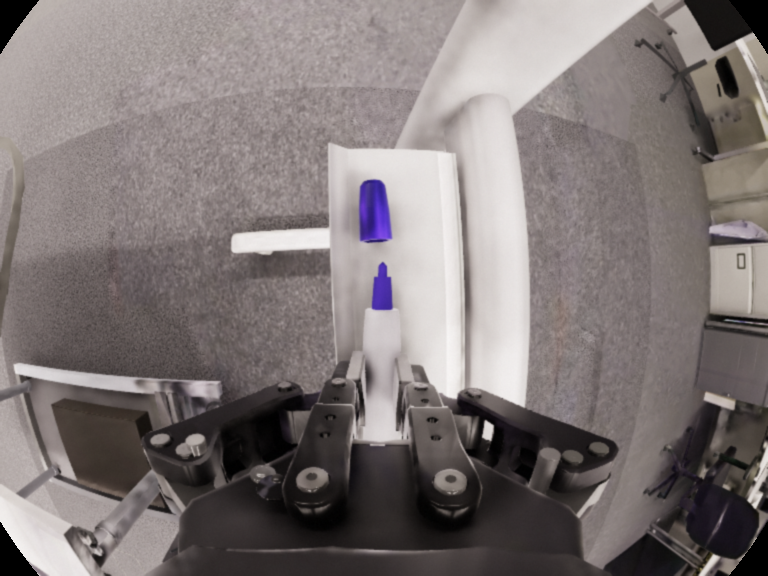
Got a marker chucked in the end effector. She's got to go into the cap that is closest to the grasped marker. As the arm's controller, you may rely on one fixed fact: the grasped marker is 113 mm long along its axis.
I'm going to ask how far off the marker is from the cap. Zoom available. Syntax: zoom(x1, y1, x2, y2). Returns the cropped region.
zoom(330, 220, 440, 330)
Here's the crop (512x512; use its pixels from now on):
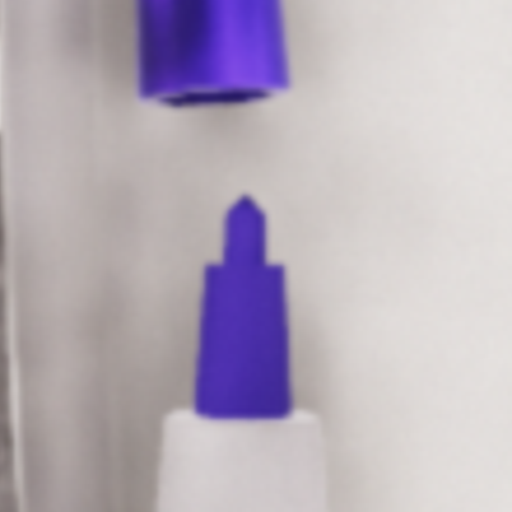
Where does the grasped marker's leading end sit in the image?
[245, 193]
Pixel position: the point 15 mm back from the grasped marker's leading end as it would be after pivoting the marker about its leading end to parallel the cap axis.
[256, 344]
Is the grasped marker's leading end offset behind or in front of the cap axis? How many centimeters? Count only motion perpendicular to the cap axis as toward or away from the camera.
Can't tell exactly from this view: probably between 1.50 cm in front and 0.40 cm behind. I'd look again from closer, or from another side.
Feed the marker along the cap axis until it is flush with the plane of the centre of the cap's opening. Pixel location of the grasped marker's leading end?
[239, 96]
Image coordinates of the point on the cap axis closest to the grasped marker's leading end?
[221, 194]
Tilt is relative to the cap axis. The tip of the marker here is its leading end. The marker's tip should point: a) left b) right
a
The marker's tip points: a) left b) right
b
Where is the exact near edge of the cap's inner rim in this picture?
[214, 90]
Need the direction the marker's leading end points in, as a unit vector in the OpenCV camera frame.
[0.01, -1.00, -0.05]
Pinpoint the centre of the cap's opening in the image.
[215, 97]
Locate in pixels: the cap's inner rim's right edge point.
[274, 93]
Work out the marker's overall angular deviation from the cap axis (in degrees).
4.8 degrees
